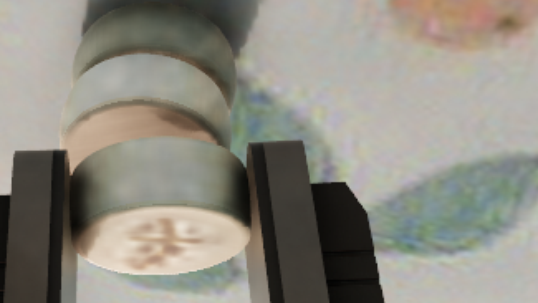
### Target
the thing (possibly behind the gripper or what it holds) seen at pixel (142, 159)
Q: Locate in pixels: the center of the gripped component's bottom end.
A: (157, 174)

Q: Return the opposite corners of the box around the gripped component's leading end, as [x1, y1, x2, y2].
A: [68, 131, 246, 212]

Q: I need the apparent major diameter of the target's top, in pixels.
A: 167

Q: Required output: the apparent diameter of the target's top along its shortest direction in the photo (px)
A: 114

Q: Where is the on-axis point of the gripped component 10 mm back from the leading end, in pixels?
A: (161, 242)

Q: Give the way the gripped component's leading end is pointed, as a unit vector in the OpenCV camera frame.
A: [-0.02, -0.88, 0.47]

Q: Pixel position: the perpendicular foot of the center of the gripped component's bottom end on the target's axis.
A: (139, 197)

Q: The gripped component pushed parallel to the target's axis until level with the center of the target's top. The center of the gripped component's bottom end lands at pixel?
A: (160, 137)

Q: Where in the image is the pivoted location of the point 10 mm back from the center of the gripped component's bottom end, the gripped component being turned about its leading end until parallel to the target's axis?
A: (153, 231)

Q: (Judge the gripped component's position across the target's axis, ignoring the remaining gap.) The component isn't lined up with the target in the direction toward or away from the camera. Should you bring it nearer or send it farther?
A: Farther

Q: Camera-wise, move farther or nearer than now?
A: Farther

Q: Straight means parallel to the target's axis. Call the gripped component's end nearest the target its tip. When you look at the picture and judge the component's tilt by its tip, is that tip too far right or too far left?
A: The tip is too far left.

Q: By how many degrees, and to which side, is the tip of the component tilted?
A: 6.7° to the left

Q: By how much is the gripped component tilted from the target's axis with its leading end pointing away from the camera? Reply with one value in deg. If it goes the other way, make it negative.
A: -15.6

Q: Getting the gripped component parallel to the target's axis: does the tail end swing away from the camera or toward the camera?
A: toward
